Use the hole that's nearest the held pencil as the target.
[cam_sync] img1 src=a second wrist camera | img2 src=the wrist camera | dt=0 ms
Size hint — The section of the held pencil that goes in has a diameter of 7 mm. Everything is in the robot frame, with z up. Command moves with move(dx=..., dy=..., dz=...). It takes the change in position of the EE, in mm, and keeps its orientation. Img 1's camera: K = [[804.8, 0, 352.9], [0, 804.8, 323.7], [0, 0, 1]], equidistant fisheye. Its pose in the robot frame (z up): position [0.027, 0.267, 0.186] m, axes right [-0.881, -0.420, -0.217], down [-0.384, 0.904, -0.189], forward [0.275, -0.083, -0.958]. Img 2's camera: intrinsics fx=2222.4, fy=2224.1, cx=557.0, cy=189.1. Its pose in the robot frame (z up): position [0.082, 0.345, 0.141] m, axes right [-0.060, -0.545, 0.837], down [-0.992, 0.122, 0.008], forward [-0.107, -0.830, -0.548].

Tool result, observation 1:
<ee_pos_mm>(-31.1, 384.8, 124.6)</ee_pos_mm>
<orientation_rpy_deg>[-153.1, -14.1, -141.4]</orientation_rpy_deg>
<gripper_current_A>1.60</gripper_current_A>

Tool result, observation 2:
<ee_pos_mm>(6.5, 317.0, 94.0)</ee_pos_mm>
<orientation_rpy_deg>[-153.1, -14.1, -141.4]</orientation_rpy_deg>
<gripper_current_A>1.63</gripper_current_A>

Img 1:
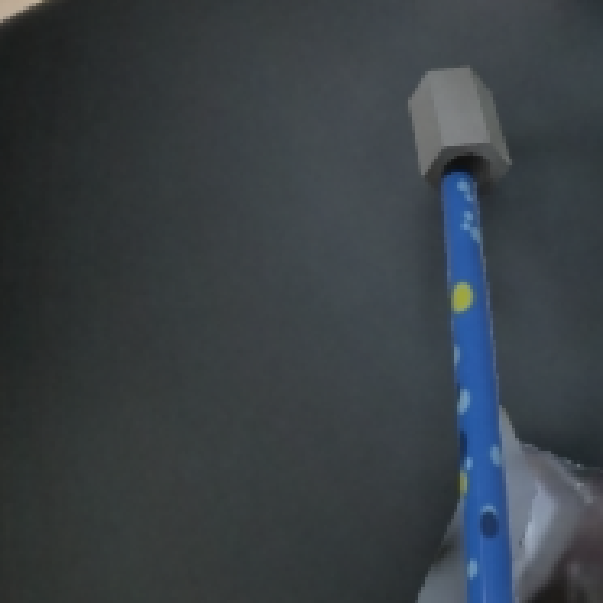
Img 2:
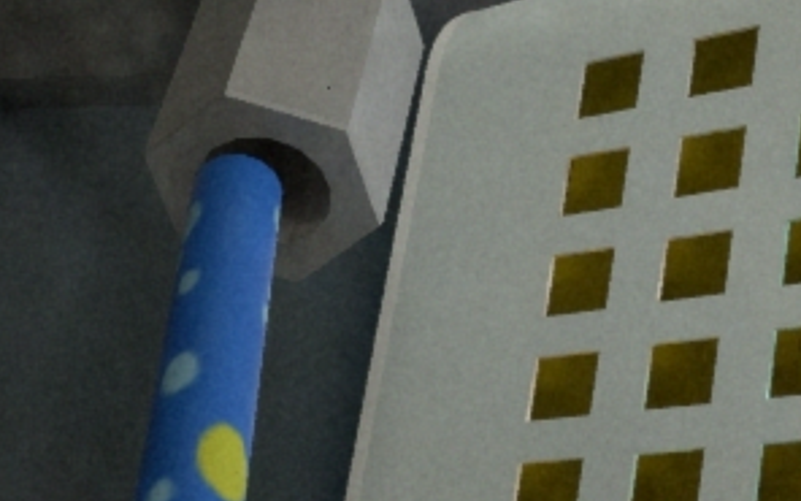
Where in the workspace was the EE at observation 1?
(-31.1, 384.8, 124.6)

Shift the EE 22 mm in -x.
move(dx=-22.0, dy=0.0, dz=0.0)

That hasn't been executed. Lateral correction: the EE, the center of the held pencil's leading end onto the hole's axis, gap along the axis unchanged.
move(dx=-1.9, dy=-1.5, dz=0.4)

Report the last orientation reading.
[-153.1, -14.1, -141.4]
